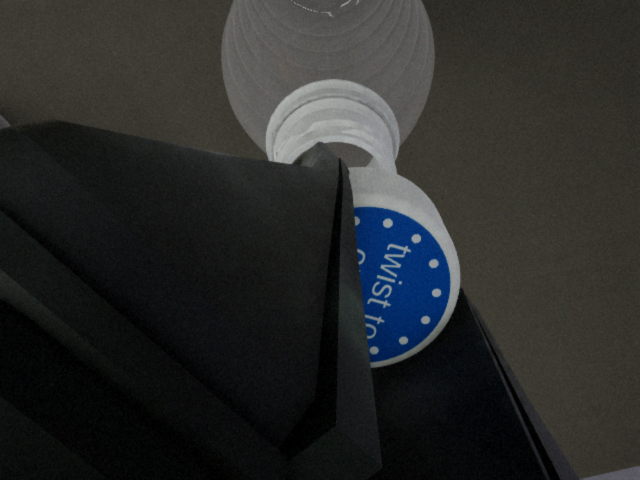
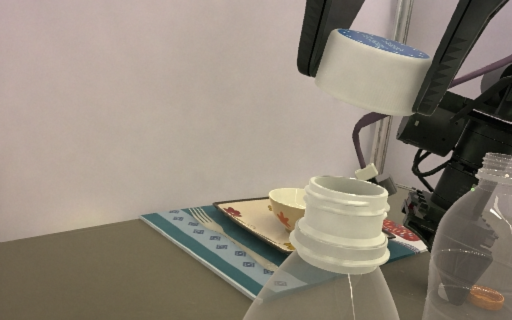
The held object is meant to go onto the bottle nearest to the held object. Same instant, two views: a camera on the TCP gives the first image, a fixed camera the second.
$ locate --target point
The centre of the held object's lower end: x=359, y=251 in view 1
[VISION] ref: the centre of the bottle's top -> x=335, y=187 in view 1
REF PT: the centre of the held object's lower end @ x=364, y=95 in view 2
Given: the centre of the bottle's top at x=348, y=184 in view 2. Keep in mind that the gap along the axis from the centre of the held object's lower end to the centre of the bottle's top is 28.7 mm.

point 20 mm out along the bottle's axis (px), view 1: x=339, y=242
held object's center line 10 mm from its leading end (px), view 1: x=362, y=273
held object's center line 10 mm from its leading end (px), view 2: x=375, y=62
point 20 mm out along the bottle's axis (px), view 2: x=358, y=122
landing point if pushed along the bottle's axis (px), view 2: x=349, y=188
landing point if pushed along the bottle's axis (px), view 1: x=349, y=169

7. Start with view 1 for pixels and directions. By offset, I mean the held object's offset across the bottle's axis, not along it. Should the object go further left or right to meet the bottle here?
left

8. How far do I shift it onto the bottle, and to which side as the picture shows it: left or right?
3 mm to the left

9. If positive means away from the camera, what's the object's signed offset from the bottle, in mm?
-4 mm

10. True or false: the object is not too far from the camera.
True

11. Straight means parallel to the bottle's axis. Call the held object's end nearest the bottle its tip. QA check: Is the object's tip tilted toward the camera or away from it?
The tip is tilted 16° away from the camera.

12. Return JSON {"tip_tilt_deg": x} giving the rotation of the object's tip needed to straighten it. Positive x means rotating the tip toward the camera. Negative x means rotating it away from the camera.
{"tip_tilt_deg": 16}

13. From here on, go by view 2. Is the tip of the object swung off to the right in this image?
No.

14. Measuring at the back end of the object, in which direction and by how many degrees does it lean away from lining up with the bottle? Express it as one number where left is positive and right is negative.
-10°
